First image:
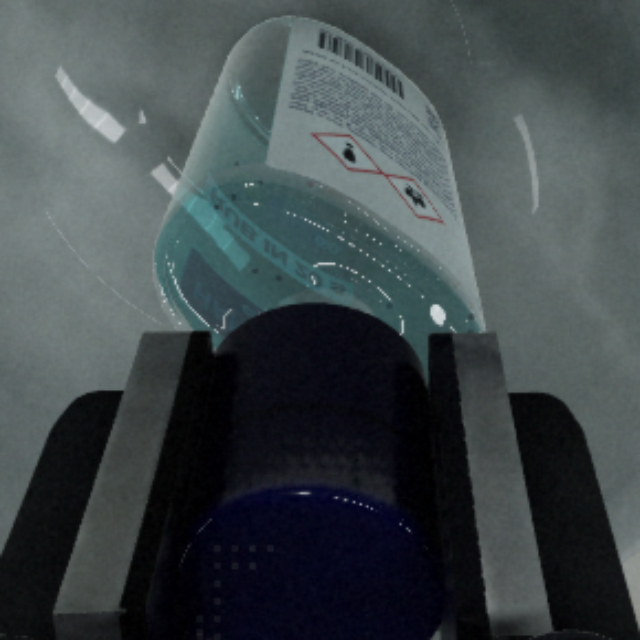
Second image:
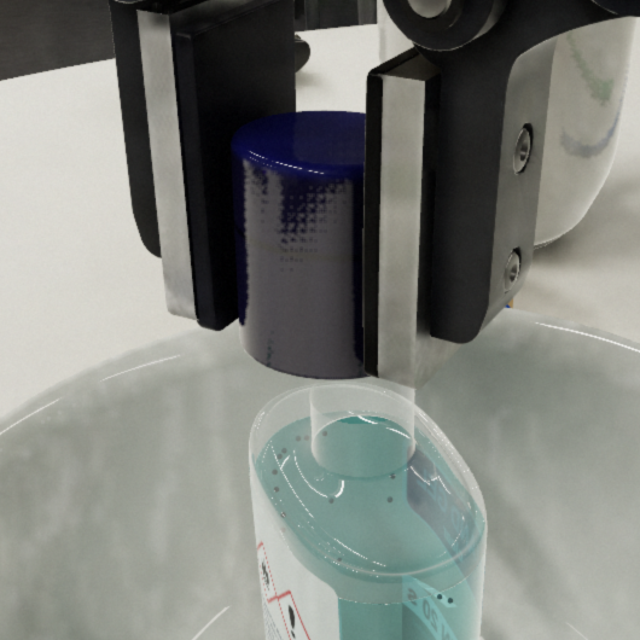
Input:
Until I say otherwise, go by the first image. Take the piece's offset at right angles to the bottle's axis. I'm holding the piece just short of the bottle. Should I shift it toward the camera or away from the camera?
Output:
I should shift it away from the camera.

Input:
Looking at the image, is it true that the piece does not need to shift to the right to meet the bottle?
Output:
No

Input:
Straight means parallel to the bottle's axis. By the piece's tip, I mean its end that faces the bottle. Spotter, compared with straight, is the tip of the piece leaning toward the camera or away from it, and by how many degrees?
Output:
Toward the camera, 6.1°

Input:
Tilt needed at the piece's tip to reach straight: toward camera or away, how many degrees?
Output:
Away, 6.1°
